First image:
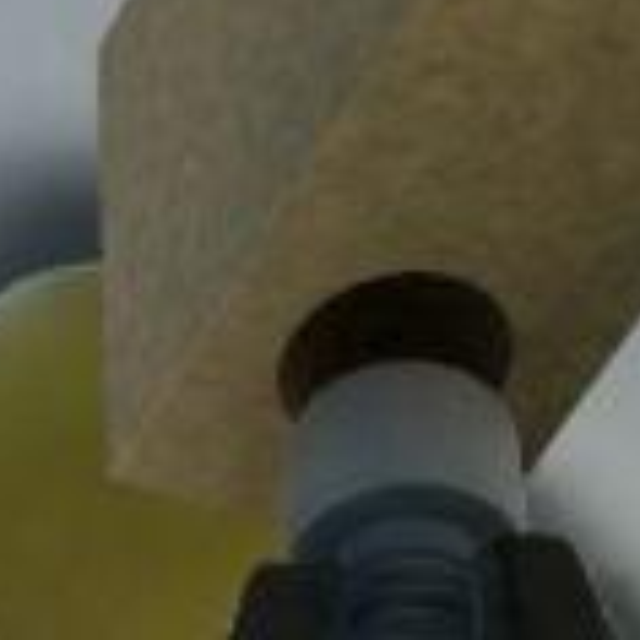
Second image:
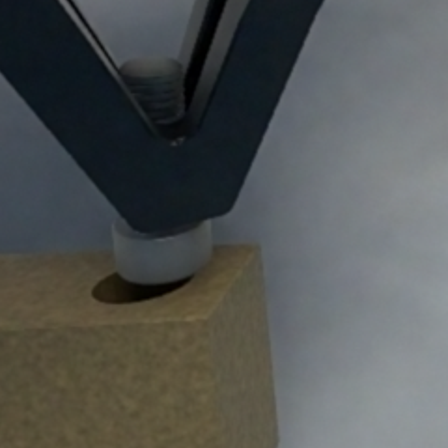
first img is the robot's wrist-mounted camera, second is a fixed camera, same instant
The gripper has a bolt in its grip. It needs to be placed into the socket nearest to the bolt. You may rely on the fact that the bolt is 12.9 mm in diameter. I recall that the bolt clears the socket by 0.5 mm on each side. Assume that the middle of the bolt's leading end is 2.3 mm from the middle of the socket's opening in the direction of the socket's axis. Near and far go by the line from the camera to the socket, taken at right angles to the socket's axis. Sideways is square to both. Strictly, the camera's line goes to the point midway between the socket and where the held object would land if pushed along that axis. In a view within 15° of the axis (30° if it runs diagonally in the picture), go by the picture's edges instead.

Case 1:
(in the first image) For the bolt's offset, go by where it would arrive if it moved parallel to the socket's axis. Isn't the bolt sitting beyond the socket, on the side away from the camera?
Yes

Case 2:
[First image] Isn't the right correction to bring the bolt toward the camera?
Yes

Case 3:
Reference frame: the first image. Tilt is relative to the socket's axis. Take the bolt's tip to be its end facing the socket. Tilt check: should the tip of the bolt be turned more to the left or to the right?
left

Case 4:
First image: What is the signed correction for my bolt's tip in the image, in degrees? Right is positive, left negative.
-8.3°
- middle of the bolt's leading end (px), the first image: (402,438)
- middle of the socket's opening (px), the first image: (396,365)
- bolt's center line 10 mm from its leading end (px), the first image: (409,605)
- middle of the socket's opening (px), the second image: (144,281)
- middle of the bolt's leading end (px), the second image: (165,262)
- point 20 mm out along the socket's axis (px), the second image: (128,158)
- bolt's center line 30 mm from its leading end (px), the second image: (152,82)
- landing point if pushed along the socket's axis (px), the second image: (167,275)
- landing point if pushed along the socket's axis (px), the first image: (395,405)
